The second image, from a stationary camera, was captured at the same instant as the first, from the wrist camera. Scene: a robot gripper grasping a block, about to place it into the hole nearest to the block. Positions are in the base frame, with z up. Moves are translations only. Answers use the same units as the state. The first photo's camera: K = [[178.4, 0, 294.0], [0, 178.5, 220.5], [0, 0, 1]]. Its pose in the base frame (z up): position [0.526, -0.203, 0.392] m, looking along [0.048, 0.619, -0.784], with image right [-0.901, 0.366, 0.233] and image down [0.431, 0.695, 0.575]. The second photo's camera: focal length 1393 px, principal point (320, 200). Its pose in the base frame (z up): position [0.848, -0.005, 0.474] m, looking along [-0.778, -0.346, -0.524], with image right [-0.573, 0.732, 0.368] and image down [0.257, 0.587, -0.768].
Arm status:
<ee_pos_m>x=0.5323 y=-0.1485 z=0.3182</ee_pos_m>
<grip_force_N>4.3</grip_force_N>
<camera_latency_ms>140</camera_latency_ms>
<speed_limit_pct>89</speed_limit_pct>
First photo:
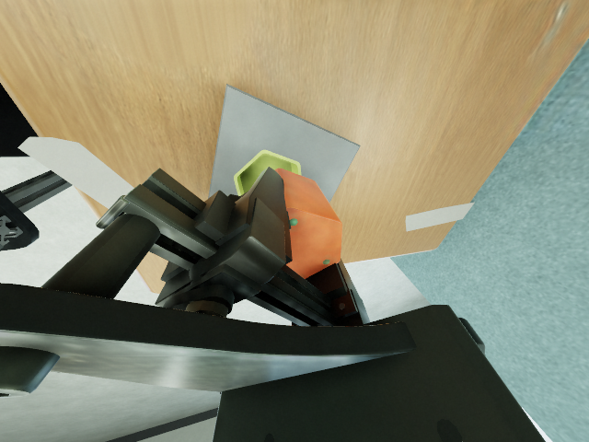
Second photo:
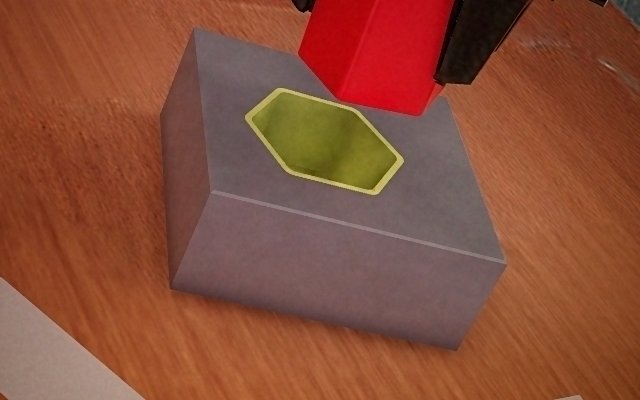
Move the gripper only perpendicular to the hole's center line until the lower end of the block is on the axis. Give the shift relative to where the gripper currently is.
x=0.0042 y=-0.0020 z=0.0000
